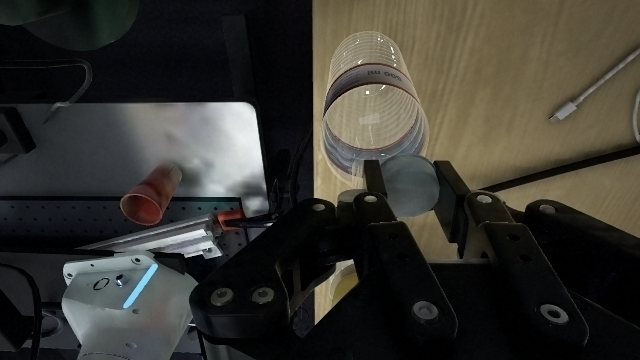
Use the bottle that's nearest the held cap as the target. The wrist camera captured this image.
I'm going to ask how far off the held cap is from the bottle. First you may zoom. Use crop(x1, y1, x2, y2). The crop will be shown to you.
crop(340, 120, 490, 270)
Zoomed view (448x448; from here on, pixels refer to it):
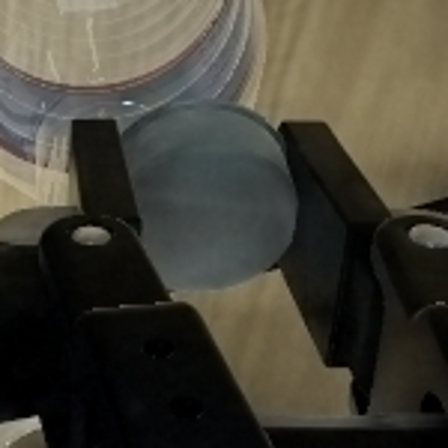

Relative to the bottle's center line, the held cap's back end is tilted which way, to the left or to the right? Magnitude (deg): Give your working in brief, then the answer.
Leading end at (194, 179)
10 mm back along its center line: (204, 216)
If it were straight, that would be at (202, 217)
The difference has a component of 1.6 px to the right
At about 6.91 px/mm, that's 1.6 / 6.91 = 0.2 mm
Its back end leans asin(0.2 / 10) = 1° that way, so its leading end points to the left
Answer: 1° right

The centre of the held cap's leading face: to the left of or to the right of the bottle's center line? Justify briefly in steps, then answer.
Leading end at (194, 179), bottle at (114, 195)
Gap along the axis ≈ 2.5 mm
Pushed straight on, it lands at (192, 170)
Its miss has a component of 81.3 px to the right
Scale that way ≈ 6.37 px/mm
Offset = 81.3 / 6.37 = 12.8 mm
Answer: Right

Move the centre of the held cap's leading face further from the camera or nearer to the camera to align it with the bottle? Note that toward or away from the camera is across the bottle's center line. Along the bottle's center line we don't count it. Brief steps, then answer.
Leading end at (194, 179), bottle at (114, 195)
Gap along the axis ≈ 2.5 mm
Pushed straight on, it lands at (192, 170)
Its miss has a component of 13.6 px nearer to the camera
Scale that way ≈ 5.09 px/mm
Offset = 13.6 / 5.09 = 2.7 mm
Answer: Further

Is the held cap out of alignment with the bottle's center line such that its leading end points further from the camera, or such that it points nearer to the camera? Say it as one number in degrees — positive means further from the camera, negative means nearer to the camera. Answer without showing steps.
1

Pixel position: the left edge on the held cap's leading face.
(101, 193)

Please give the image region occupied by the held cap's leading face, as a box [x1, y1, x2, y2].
[100, 98, 290, 252]

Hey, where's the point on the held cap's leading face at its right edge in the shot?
(290, 163)

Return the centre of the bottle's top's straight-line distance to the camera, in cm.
17.6 cm

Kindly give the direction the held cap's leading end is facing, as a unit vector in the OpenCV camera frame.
[0.05, -0.56, 0.83]

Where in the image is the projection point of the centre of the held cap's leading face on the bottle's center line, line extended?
(115, 204)
